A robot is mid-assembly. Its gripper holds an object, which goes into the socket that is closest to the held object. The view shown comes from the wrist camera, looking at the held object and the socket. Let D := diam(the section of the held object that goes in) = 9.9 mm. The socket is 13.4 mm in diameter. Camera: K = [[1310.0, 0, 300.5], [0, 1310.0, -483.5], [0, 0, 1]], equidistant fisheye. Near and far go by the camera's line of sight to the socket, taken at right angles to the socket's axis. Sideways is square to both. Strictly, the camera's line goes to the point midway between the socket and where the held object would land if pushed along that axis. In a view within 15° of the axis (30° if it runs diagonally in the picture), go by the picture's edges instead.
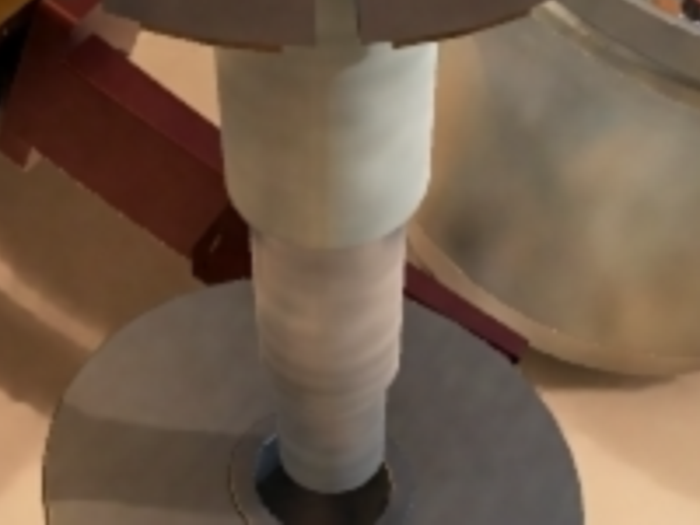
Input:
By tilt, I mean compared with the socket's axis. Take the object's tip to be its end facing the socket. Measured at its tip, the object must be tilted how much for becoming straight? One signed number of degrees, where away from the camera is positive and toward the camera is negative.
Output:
-4.5°
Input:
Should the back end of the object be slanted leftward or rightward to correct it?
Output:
It should be slanted rightward.
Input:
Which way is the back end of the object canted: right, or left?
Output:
It's canted left.
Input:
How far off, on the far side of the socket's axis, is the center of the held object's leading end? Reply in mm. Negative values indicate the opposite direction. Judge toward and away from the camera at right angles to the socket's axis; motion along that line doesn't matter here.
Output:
0
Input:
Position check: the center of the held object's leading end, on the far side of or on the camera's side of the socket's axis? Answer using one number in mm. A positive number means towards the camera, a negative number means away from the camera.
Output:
0
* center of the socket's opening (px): [322, 479]
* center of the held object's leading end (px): [331, 454]
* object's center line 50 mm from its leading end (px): [326, 127]
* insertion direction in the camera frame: [-0.19, 0.92, 0.34]
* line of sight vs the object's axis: 28.6°
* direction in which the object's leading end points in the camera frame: [0.02, 0.94, 0.35]
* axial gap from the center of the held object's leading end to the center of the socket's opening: 6 mm
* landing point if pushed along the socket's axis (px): [319, 479]
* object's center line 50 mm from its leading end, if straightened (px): [471, 130]
